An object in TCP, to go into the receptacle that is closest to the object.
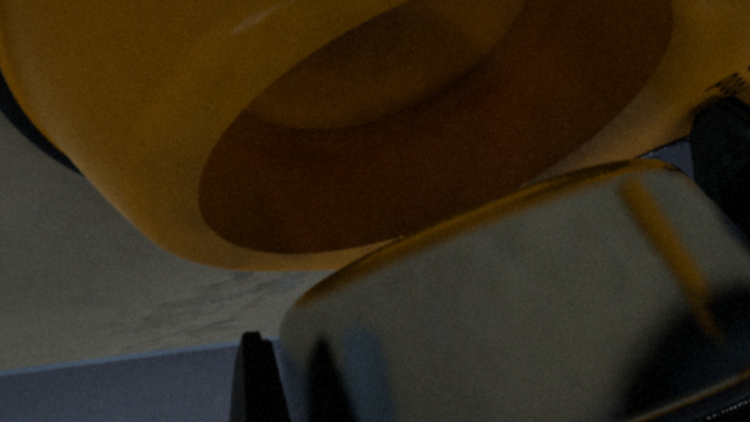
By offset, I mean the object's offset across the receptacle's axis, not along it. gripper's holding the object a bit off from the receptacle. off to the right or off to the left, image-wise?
to the left

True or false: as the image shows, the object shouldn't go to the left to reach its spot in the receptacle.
True

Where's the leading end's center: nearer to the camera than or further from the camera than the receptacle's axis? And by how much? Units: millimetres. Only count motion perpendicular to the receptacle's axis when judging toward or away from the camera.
Nearer, 0.7 mm

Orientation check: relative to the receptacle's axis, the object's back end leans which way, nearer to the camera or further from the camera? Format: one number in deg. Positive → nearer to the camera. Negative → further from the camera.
-6

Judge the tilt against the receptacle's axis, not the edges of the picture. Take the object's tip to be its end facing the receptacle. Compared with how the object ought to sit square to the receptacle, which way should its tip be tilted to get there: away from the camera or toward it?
Away from the camera

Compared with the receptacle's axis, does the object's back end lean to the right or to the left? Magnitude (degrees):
Right, 1 deg

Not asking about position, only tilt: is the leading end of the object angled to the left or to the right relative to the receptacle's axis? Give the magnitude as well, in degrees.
Left, 1 deg

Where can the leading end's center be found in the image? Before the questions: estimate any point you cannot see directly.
(460, 245)

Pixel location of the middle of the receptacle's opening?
(429, 154)

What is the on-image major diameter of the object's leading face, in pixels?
397 px

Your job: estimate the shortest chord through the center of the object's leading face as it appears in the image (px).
55 px

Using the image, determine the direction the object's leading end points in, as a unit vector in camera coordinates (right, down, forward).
[-0.35, -0.92, 0.18]

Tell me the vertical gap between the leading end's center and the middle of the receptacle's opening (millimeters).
27.2 mm

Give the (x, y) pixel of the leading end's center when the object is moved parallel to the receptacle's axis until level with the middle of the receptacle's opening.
(423, 156)
